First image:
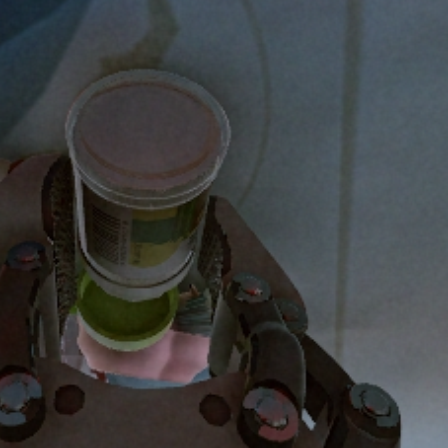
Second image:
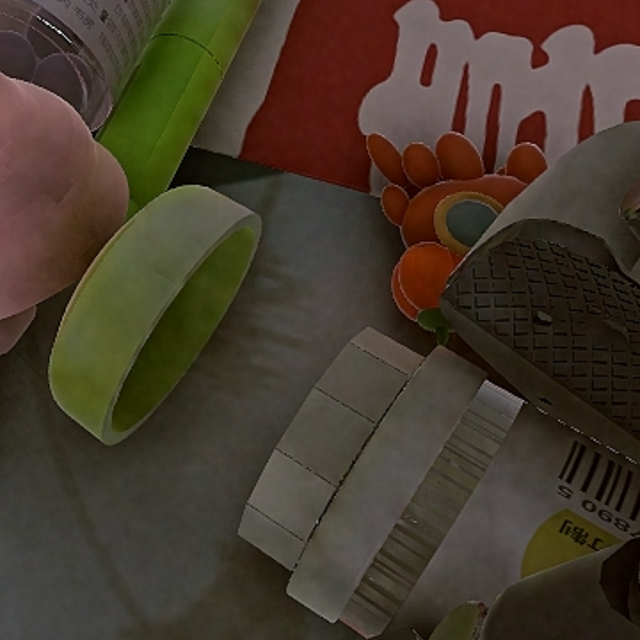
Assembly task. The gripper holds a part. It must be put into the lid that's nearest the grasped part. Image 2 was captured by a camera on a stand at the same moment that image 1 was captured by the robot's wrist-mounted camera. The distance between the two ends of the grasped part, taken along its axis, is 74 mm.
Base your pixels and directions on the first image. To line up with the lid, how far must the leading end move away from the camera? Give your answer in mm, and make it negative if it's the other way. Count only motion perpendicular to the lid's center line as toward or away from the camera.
-2.3
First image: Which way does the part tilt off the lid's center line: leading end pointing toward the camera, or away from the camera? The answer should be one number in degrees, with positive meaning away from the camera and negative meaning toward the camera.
+6
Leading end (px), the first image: (134, 255)
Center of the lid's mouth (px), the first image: (126, 291)
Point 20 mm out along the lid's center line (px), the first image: (128, 265)
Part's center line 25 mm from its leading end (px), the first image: (138, 220)
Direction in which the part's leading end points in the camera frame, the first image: [-0.01, 0.61, 0.79]
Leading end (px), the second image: (306, 433)
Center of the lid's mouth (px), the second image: (184, 332)
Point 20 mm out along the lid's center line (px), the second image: (293, 404)
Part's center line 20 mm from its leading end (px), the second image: (427, 508)
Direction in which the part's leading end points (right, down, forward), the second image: [-0.79, -0.49, 0.38]
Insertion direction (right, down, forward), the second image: [-0.79, -0.54, 0.29]
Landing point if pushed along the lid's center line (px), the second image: (177, 346)
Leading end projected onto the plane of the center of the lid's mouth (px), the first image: (131, 286)
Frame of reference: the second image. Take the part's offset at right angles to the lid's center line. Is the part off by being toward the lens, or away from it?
Away from the lens, 1.5 mm.
